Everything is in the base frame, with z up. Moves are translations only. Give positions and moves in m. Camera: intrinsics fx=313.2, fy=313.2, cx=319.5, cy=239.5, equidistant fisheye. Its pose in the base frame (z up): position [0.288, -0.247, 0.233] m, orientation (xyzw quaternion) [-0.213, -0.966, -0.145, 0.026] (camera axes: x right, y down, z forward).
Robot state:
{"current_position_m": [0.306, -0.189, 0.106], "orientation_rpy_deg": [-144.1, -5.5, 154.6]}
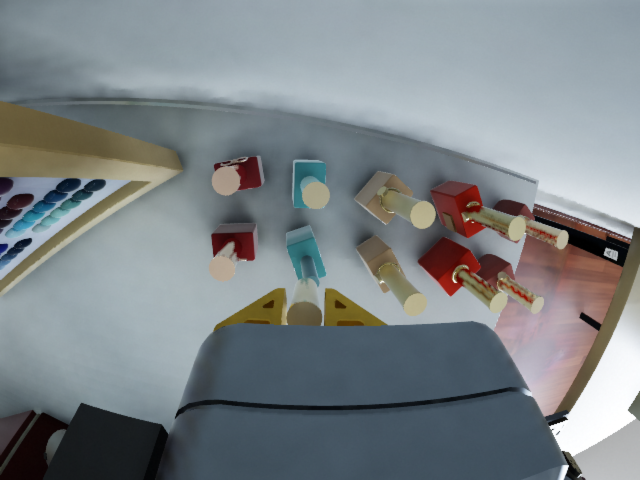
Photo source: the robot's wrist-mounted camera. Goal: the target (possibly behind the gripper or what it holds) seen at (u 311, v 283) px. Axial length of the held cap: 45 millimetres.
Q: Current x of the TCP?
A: 0.306
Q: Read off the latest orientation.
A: [-144.1, -5.5, 154.6]
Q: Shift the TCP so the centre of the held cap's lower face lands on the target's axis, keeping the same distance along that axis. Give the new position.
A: [0.303, -0.185, 0.106]
